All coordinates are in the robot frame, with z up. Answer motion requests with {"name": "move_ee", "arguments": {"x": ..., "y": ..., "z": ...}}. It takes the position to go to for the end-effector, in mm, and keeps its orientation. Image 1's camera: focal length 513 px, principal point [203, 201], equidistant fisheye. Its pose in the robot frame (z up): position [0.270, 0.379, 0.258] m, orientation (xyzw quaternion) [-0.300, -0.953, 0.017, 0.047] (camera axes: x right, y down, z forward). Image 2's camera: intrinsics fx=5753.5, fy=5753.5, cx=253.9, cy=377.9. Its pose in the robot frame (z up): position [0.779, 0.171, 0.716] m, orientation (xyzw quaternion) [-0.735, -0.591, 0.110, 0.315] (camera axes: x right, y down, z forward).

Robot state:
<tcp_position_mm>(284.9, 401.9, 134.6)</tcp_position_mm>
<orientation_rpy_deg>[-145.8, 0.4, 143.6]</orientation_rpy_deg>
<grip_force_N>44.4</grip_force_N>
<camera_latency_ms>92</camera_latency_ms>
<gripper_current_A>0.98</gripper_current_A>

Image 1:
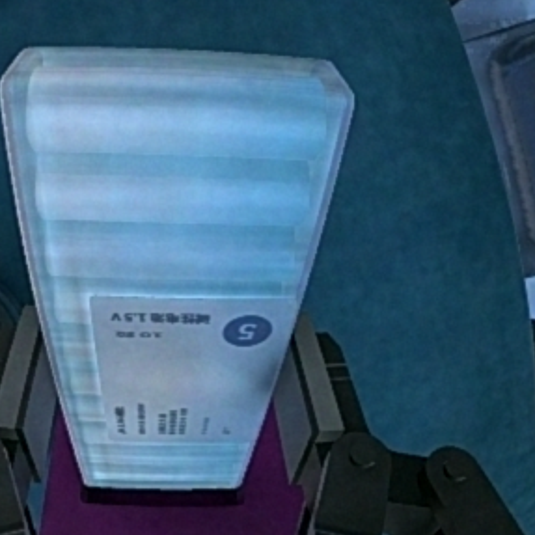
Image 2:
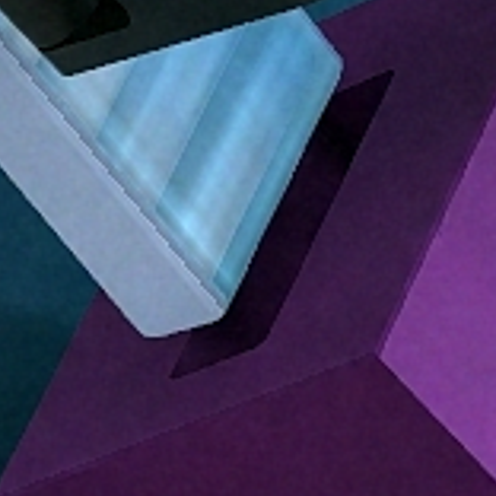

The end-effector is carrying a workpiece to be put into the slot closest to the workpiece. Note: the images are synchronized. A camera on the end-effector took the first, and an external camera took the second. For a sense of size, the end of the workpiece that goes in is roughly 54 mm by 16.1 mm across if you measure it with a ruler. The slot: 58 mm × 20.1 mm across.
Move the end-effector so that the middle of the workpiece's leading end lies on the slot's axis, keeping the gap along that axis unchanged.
{"name": "move_ee", "arguments": {"x": 285.6, "y": 403.0, "z": 136.5}}
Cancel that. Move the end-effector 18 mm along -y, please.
{"name": "move_ee", "arguments": {"x": 284.9, "y": 383.9, "z": 134.6}}
